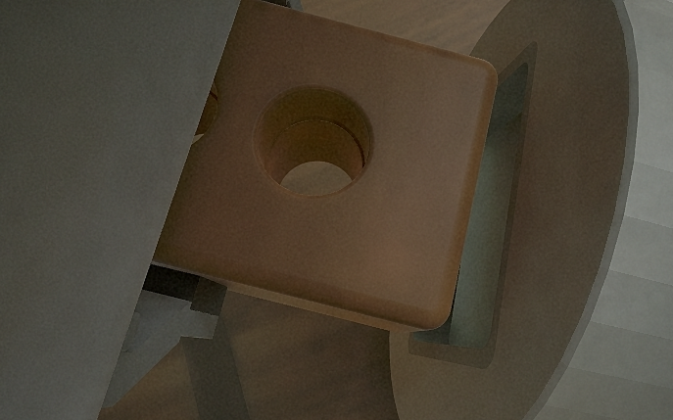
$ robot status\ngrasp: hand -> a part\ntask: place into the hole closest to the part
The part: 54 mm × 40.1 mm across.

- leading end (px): [452, 214]
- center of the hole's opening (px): [463, 217]
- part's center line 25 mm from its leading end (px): [342, 186]
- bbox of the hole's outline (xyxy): [411, 56, 530, 349]
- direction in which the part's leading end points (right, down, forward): [0.97, 0.25, 0.02]
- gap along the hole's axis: 4.3 mm
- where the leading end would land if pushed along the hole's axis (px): [470, 219]
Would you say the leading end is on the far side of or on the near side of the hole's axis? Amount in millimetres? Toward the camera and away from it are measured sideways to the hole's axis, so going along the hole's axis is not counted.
4.8 mm to the near side
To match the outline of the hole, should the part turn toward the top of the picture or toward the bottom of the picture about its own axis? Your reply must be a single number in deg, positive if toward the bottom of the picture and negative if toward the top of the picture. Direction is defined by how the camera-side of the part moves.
0
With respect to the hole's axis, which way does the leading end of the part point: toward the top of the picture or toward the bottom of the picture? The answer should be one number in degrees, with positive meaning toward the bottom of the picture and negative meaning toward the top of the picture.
0
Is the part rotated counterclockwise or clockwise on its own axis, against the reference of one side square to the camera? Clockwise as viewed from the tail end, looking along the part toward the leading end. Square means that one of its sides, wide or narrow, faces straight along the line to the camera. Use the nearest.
counterclockwise
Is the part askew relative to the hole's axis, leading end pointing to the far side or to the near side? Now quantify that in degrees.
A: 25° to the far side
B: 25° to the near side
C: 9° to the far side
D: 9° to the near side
D
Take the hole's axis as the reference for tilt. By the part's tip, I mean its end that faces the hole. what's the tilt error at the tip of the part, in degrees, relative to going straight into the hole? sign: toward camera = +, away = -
+9°
